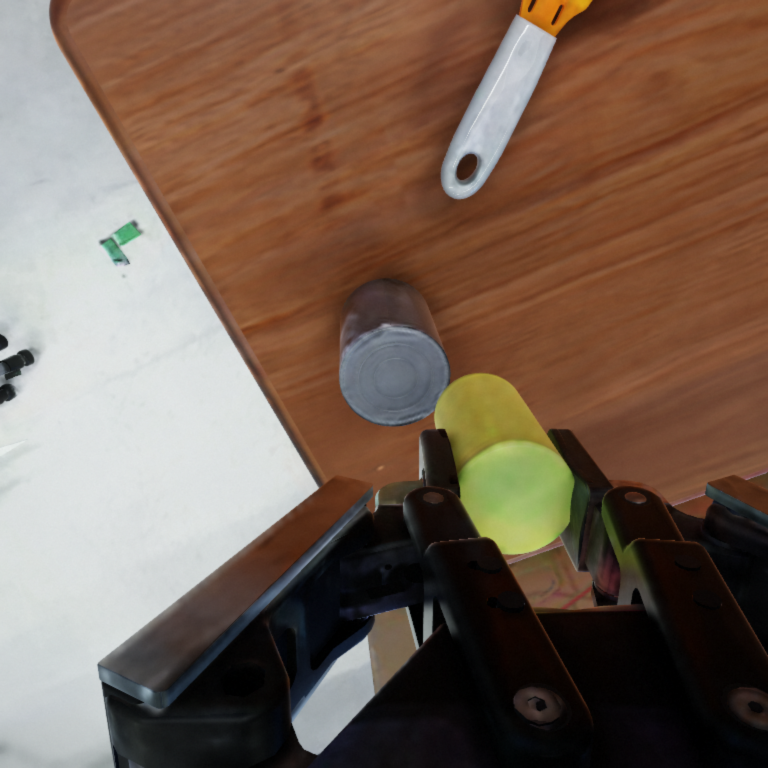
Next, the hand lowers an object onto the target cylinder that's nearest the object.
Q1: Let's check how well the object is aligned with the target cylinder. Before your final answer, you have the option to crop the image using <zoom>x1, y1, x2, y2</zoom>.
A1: <zoom>210, 140, 680, 610</zoom>
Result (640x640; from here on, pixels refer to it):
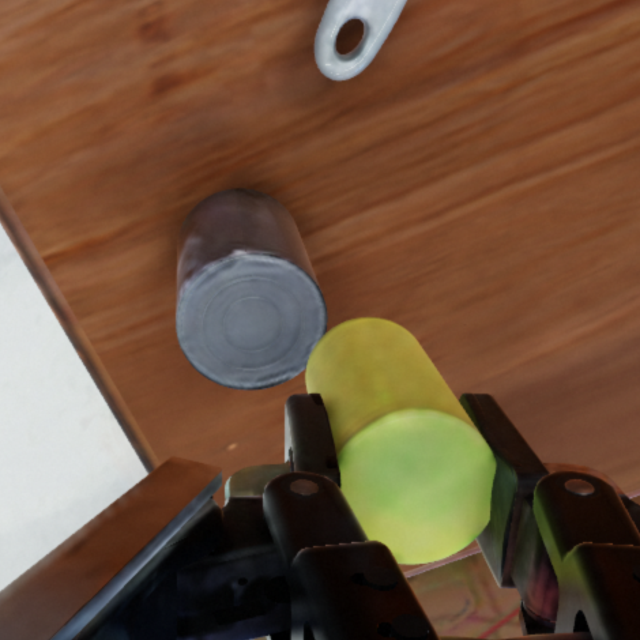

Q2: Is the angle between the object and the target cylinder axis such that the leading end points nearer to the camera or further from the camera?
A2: Further

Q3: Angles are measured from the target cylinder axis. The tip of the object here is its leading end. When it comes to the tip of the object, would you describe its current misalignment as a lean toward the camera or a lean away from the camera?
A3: Away

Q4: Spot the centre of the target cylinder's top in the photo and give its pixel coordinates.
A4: [252, 325]

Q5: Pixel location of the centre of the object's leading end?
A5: [365, 374]

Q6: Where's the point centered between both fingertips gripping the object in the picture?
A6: [388, 434]

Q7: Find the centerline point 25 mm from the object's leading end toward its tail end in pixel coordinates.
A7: [382, 413]

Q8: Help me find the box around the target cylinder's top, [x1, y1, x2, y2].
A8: [175, 254, 327, 391]

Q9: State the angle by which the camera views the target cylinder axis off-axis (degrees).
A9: 26°

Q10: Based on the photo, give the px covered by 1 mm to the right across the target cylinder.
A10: 3.5

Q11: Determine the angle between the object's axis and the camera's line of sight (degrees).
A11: 22°

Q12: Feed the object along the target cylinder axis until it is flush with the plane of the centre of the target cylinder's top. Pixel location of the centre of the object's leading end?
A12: [340, 312]
